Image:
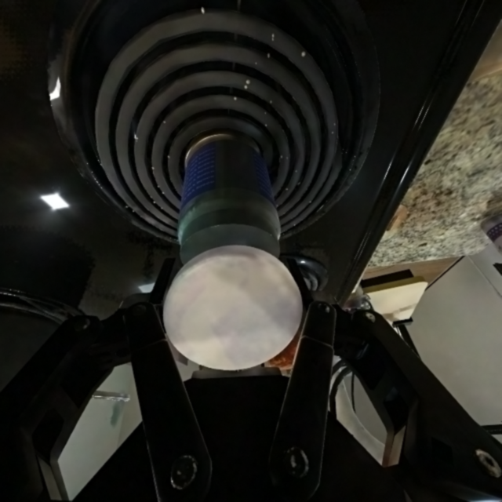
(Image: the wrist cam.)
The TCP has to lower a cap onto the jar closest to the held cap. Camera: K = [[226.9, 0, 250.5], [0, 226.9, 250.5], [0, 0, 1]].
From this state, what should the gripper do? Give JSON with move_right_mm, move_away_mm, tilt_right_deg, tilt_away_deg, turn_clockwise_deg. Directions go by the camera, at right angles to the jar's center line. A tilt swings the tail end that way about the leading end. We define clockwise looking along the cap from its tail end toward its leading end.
{"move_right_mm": -0.6, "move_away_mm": 0.2, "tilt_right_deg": 1, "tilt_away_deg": 33, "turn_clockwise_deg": 0}
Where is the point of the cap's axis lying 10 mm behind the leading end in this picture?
(234, 317)
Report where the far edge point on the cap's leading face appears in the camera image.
(235, 355)
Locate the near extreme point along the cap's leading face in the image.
(232, 243)
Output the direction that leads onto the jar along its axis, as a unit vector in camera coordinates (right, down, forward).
[-0.08, -0.80, 0.59]
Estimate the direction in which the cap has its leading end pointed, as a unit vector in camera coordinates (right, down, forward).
[-0.08, -0.35, 0.93]
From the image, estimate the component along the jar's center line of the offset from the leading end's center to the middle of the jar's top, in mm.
29.8 mm
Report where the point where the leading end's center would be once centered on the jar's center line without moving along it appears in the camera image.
(232, 305)
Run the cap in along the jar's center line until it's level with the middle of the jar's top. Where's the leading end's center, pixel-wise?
(231, 257)
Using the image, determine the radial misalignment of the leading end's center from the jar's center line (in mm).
0.6 mm
